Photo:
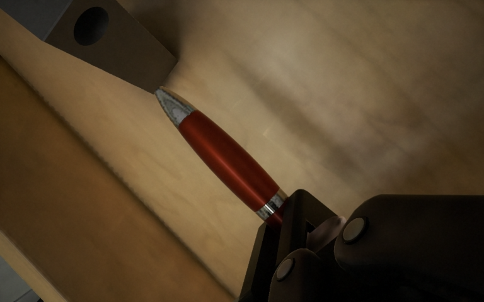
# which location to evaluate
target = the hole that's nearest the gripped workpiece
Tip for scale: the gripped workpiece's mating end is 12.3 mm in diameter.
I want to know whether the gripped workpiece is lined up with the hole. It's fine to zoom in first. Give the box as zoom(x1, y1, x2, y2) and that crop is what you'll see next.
zoom(0, 0, 290, 290)
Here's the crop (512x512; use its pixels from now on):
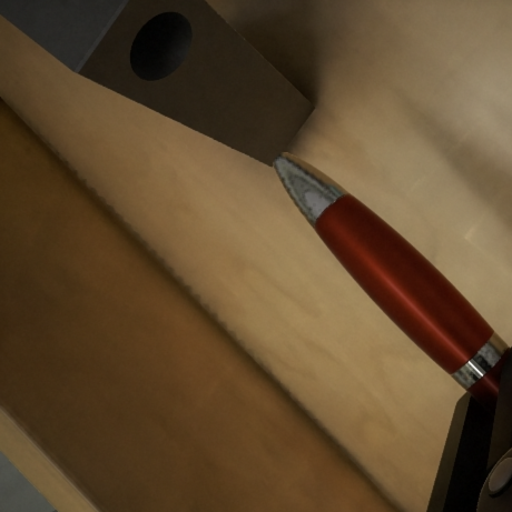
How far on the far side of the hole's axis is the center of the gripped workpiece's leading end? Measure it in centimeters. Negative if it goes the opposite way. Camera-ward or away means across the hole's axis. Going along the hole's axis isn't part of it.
0.0
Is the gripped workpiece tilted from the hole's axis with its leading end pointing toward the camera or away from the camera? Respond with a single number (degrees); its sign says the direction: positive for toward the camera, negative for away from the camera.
0
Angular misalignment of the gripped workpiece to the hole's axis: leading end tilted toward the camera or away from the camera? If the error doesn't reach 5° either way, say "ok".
ok
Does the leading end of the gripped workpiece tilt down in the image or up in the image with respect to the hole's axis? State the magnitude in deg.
8° up
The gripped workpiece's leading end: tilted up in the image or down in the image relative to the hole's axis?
up
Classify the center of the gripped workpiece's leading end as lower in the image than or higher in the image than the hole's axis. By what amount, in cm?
0.3 cm lower
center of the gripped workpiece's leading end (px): [279, 158]
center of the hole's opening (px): [162, 47]
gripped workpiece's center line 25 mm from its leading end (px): [367, 248]
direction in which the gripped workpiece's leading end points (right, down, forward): [-0.70, -0.71, 0.08]
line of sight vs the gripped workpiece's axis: 68°
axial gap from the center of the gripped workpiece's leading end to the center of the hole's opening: 3.3 cm
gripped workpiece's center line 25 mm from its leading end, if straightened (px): [380, 235]
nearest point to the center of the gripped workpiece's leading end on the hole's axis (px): [289, 144]
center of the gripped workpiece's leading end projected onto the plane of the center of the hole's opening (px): [153, 60]
